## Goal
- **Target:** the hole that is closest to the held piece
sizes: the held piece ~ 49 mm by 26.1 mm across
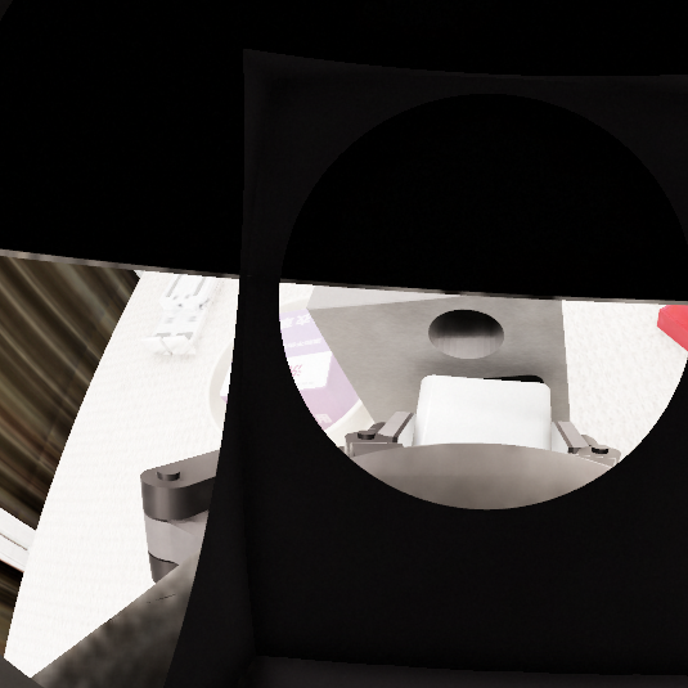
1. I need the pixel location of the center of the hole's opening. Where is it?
[484, 397]

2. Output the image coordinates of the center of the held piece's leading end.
[484, 397]

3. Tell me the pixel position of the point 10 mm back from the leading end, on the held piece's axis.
[483, 419]

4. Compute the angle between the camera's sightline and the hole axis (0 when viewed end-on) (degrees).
57

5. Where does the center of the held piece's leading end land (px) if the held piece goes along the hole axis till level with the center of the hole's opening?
[485, 384]

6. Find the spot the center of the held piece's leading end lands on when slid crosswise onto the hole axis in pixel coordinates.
[483, 409]

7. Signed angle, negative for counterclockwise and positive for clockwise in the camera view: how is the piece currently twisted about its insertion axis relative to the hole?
13°

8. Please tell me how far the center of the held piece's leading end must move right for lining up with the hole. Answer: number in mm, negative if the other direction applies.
0.0

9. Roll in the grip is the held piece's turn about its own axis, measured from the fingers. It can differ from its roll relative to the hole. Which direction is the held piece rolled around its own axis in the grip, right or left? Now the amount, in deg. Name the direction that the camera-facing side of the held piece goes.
1° right

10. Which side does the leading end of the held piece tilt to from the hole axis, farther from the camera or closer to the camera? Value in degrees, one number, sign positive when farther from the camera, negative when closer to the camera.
-1

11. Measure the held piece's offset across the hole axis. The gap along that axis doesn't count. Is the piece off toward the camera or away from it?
toward
